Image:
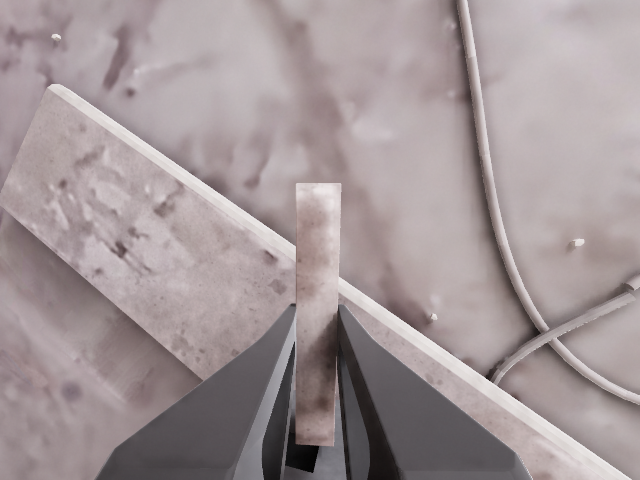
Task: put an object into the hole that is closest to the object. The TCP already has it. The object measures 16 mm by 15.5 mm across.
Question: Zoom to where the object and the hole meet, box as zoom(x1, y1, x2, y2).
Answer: zoom(220, 280, 420, 480)
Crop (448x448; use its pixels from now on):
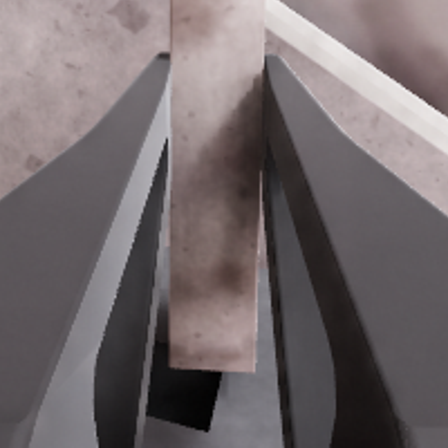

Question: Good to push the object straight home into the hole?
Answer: No. Swing the object's back end 5.2 degrees right and 4.3 degrees farther from the camera, pivoting on its leading end. Turn it 8.8 degrees clockwise, as seen from its back end. Move the object 7 mm left and 3 mm closer to the camera. Then slide it straight in.

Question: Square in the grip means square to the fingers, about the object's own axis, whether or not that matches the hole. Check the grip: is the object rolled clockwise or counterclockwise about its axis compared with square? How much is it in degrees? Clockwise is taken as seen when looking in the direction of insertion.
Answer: Clockwise, 2.3 degrees

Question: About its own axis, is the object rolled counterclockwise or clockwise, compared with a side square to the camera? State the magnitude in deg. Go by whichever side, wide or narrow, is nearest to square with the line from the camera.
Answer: Clockwise, 2.1 degrees
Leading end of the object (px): (214, 337)
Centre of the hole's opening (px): (174, 381)
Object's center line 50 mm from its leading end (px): (217, 99)
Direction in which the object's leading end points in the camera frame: [-0.02, 0.99, 0.17]

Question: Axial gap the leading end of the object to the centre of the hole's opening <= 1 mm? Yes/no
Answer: No
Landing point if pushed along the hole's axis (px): (209, 375)
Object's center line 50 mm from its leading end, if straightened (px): (242, 92)
